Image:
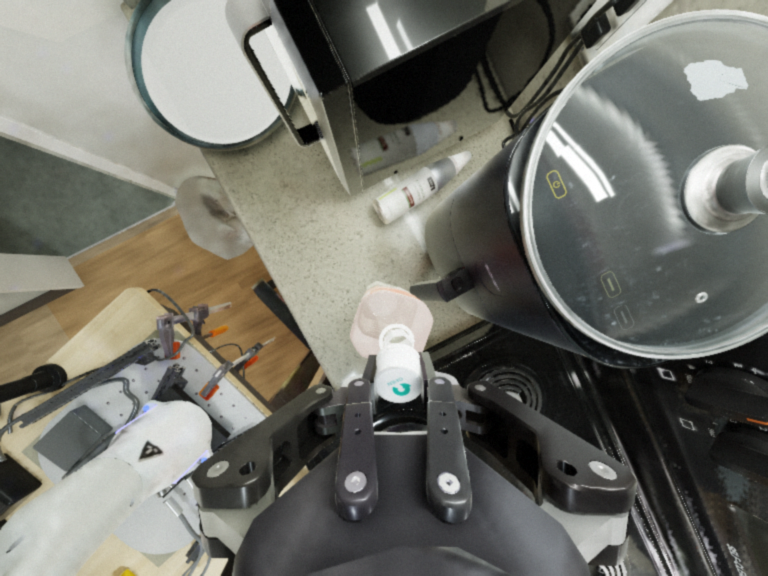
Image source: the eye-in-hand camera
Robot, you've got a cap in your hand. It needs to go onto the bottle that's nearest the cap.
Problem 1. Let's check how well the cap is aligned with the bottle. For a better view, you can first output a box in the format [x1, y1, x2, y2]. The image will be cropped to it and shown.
[350, 310, 450, 410]
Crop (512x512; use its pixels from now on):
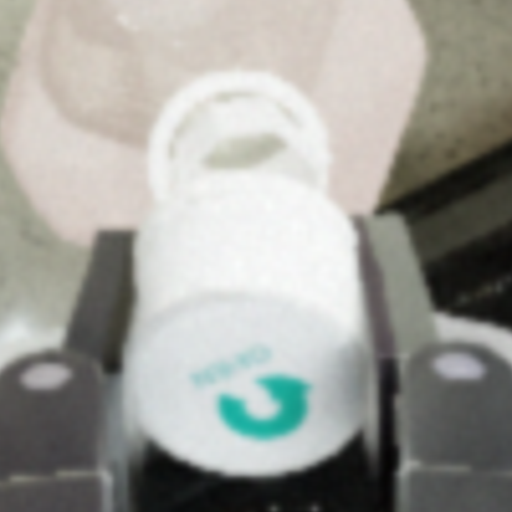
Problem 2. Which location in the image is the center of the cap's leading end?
(247, 264)
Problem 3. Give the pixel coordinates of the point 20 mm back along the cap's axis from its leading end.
(251, 376)
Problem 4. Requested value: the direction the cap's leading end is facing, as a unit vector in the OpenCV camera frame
[0.03, -0.37, 0.93]
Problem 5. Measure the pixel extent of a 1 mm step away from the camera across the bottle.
6.1
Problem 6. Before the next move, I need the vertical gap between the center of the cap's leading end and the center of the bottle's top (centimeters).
2.90 cm
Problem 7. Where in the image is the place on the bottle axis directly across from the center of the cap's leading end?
(277, 268)
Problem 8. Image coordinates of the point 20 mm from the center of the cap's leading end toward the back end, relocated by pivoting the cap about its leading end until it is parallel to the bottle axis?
(265, 330)
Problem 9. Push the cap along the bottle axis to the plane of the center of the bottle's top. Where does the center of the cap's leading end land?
(227, 194)
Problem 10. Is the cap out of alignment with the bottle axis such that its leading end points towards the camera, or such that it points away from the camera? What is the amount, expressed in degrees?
towards, 16.1°
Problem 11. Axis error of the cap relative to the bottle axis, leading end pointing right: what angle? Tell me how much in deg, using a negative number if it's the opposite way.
9.1
